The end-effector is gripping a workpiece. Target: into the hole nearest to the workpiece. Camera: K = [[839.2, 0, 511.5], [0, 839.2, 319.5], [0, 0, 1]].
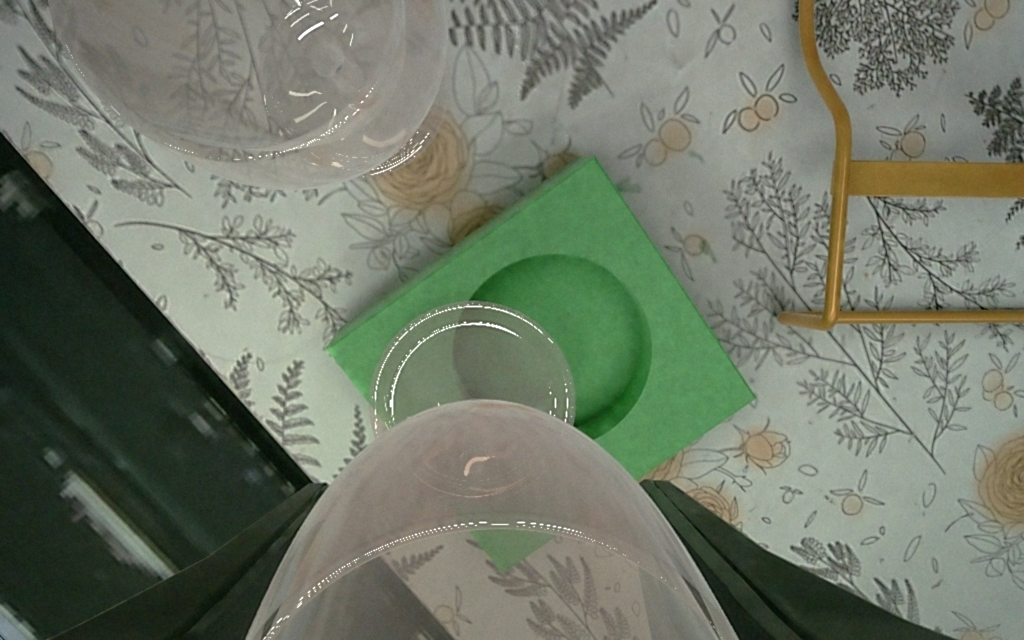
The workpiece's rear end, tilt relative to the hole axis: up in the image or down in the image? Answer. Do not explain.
Up
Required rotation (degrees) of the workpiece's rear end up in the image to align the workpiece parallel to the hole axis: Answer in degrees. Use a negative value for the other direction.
-7
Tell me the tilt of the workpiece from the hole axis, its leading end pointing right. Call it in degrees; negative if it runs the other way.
1
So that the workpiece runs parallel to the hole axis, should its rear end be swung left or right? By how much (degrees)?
Right, 1 degree
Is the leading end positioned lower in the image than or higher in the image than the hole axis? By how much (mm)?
Lower, 13.9 mm
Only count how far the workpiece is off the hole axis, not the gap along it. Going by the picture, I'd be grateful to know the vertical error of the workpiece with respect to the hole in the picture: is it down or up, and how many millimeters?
Down, 13.9 mm
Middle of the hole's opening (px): (552, 354)
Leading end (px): (473, 403)
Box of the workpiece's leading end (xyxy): [370, 301, 574, 503]
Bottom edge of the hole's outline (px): (552, 449)
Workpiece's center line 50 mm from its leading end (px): (474, 433)
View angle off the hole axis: 15 degrees
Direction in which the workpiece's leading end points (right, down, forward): [-0.05, -0.07, 1.00]
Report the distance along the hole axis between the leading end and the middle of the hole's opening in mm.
Can't tell exactly from nearly end-on: about 5 to 36 mm. A side view would settle it.
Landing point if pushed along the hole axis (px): (472, 393)
